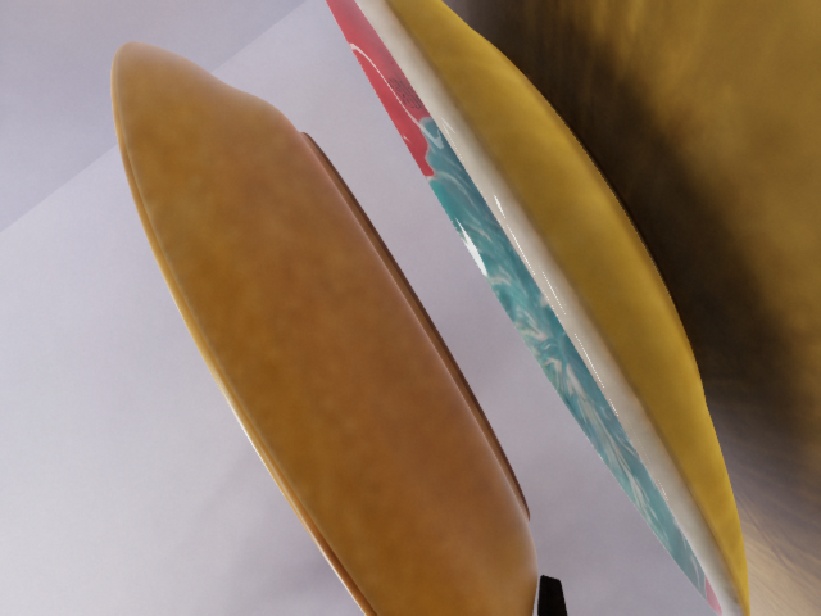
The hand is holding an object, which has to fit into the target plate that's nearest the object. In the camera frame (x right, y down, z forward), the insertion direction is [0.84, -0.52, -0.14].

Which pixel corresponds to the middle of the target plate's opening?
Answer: (494, 272)
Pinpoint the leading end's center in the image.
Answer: (410, 324)
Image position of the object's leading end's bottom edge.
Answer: (515, 502)
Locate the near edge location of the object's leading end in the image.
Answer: (432, 313)
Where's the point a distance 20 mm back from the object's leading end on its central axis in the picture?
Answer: (359, 354)
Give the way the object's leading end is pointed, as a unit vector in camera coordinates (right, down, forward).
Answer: [0.86, -0.50, 0.08]
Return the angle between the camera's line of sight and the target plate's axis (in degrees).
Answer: 87
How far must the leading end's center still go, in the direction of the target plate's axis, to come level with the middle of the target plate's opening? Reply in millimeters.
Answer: 33.1 mm
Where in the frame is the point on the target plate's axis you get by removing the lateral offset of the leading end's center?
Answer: (414, 321)
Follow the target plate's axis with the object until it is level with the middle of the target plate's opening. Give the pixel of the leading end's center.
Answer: (496, 272)
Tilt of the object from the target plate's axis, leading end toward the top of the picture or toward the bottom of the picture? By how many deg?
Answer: 1 degree down
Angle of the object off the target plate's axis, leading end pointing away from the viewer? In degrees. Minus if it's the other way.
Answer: 13
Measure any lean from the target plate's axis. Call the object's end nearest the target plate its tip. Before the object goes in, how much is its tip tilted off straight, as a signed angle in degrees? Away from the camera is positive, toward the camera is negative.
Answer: +13°
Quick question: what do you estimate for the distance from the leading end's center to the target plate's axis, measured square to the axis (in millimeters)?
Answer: 10.2
